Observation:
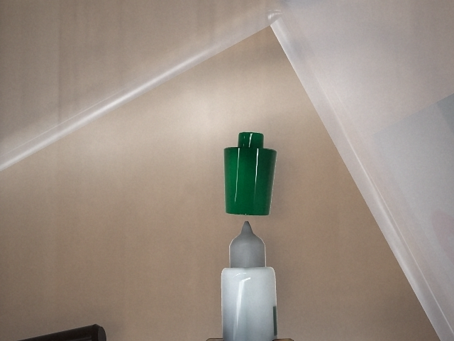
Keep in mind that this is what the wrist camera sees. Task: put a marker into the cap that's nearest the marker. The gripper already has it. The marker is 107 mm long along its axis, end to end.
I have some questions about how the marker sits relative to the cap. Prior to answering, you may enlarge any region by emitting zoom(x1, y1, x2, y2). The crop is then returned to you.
zoom(140, 161, 320, 341)
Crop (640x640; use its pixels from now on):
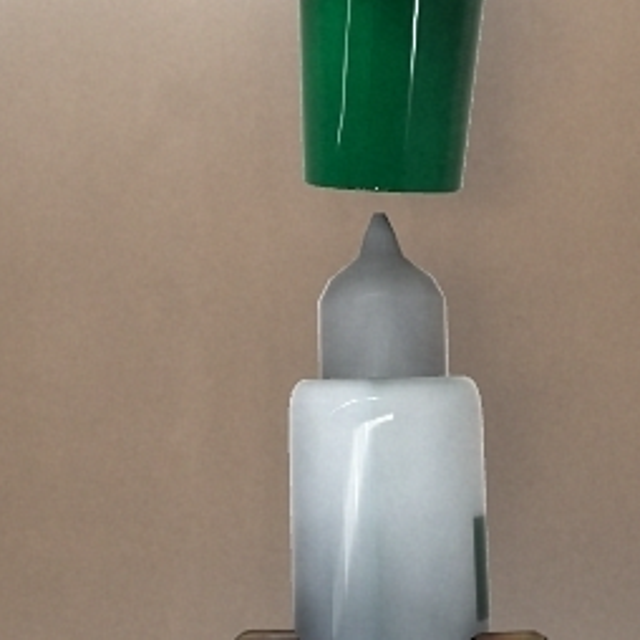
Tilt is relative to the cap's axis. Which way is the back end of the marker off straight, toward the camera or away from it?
Toward the camera, by 9°.
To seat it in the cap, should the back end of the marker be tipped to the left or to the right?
left
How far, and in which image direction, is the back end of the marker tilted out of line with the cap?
5° to the right
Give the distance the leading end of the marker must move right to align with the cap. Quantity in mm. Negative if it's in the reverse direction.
0
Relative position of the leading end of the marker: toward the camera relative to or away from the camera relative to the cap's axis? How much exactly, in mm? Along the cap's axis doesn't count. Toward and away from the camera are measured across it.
Can't tell exactly from this view: somewhere between 5 mm toward and 15 mm away. A closer look or another angle would help.
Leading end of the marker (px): (379, 213)
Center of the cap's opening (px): (382, 187)
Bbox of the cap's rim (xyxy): [310, 182, 454, 192]
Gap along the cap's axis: 2 mm
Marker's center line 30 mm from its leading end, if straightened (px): (363, 538)
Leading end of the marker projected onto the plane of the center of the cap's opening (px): (380, 188)
